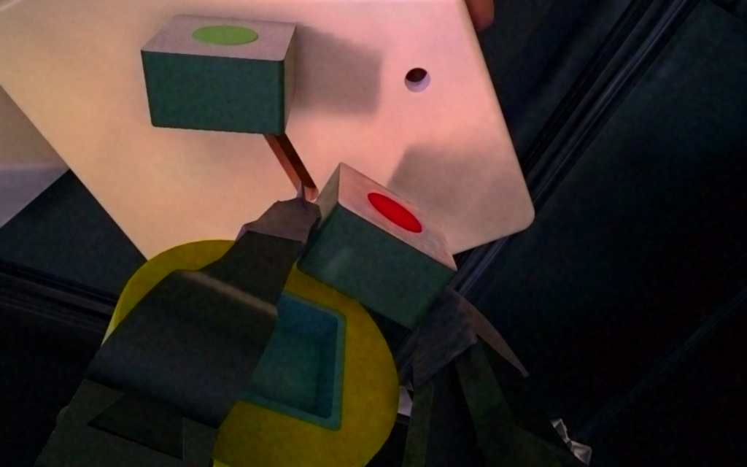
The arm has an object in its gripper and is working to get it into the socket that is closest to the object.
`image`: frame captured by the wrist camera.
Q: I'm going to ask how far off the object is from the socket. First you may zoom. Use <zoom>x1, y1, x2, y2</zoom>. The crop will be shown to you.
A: <zoom>70, 87, 450, 467</zoom>
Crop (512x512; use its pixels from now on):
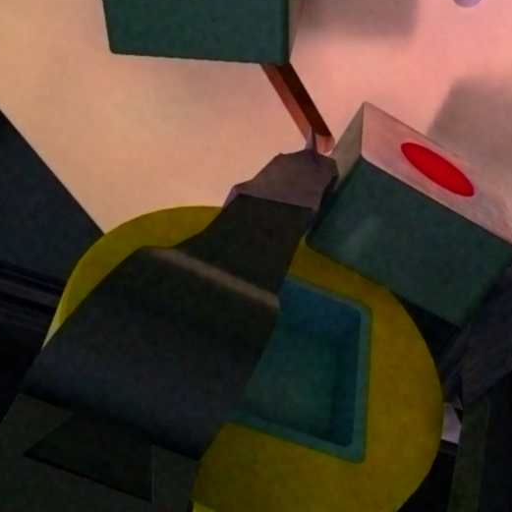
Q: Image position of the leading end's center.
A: (383, 246)
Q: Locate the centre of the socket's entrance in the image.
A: (272, 341)
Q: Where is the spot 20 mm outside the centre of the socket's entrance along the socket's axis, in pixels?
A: (312, 276)
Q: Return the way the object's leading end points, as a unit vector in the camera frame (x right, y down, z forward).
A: [-0.54, 0.78, 0.32]
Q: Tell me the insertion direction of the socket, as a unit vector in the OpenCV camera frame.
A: [-0.48, 0.73, 0.49]
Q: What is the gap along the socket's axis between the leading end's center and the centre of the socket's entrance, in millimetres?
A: 20.8
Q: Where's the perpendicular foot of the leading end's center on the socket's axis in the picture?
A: (314, 273)
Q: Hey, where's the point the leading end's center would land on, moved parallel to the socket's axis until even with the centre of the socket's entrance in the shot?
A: (342, 309)
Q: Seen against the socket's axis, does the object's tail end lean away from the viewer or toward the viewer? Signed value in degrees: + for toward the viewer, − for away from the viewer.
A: -11
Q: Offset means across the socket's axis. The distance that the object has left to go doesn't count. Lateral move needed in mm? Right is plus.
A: -9.0 mm
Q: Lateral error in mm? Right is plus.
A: 9.0 mm
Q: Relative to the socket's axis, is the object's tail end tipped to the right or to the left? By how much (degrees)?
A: 1° right
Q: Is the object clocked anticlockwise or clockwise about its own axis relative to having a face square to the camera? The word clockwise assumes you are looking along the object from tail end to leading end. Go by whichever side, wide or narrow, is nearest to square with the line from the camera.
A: Anticlockwise
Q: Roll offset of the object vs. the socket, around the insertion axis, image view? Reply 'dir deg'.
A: cw 4
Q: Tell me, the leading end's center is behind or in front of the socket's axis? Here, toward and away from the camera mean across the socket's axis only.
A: Behind
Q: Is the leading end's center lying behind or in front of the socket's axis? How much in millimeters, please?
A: 20.9 mm behind
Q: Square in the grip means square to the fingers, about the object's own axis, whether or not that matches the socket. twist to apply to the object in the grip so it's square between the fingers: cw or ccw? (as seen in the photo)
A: ccw
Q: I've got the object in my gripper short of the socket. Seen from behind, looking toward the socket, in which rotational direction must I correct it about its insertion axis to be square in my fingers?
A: Counter-clockwise
